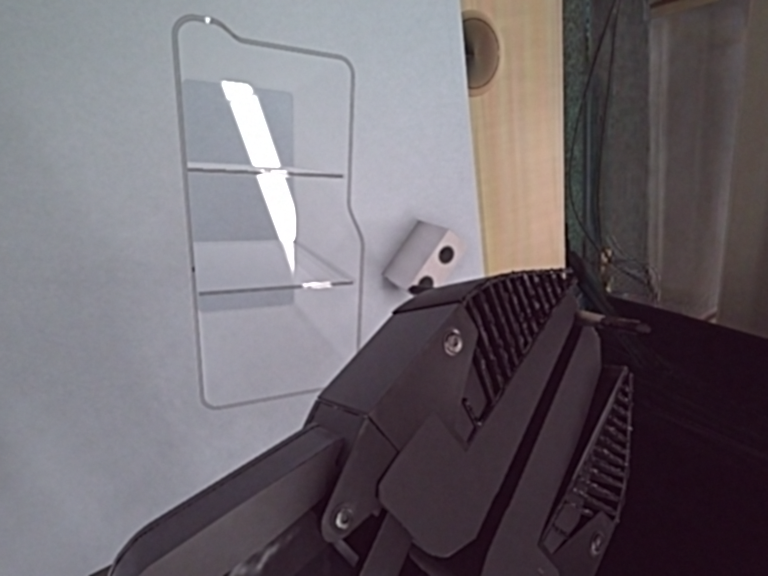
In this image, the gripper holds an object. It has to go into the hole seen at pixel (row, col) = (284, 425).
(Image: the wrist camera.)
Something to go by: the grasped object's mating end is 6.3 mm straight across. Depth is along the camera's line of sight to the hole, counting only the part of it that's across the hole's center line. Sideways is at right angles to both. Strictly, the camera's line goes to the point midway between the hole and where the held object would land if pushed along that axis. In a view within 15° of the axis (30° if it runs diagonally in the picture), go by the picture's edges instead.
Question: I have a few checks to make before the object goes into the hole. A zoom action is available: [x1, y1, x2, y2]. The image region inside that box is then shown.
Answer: [360, 230, 460, 330]
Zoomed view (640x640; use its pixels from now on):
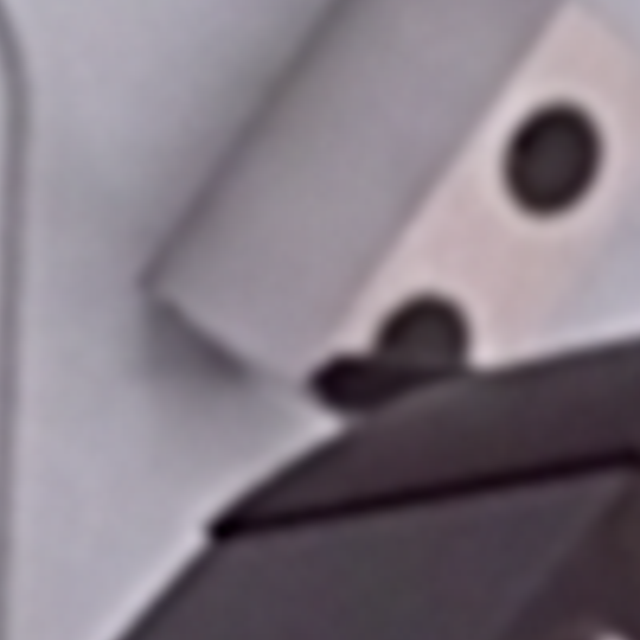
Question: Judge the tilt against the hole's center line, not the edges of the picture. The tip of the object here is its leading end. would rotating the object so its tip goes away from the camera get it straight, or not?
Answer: no
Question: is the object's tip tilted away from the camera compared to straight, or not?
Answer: yes
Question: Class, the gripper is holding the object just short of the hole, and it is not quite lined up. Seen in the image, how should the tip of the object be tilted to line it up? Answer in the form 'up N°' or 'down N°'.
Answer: up 9°
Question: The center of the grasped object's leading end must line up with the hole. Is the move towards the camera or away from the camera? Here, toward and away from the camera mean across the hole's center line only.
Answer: away
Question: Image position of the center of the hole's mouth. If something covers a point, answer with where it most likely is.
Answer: (420, 350)
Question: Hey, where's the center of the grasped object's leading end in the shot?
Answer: (330, 380)
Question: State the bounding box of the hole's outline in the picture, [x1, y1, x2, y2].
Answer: [373, 297, 467, 402]
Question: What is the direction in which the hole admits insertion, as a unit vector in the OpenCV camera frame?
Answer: [-0.43, -0.28, 0.86]
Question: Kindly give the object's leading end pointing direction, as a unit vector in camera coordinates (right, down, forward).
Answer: [-0.34, -0.07, 0.94]
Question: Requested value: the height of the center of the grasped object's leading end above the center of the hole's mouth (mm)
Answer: 0.7 mm
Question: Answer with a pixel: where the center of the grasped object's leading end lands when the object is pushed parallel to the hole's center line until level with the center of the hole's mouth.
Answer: (327, 378)
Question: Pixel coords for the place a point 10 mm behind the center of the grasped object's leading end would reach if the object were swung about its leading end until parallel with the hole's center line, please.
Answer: (384, 411)
